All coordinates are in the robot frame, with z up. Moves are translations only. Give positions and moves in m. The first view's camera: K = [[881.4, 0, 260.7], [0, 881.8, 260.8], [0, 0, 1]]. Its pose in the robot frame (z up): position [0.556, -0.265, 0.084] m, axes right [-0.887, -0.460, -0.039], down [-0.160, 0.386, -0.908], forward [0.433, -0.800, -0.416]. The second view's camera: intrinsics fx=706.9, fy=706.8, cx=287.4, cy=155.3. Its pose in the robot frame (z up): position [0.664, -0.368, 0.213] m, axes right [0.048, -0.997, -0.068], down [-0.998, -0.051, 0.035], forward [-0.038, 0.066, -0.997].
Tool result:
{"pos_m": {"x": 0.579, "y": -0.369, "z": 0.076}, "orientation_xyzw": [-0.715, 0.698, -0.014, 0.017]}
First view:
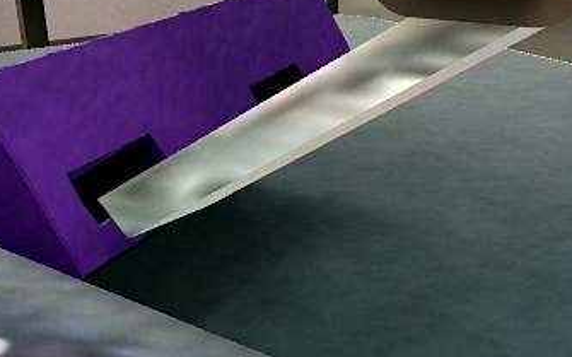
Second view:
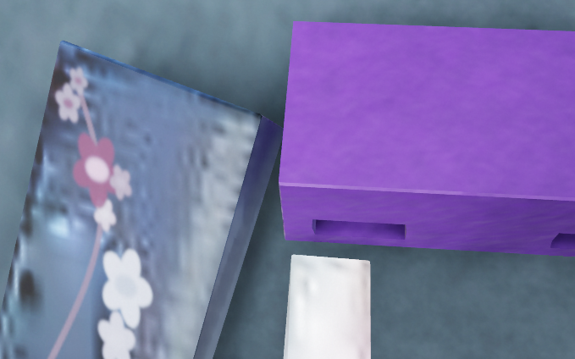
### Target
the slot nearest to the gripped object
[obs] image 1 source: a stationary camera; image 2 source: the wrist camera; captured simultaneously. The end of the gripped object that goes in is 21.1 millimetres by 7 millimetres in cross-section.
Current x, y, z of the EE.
{"x": 0.579, "y": -0.369, "z": 0.076}
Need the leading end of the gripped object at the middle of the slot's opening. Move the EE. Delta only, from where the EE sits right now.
{"x": 0.009, "y": -0.007, "z": 0.001}
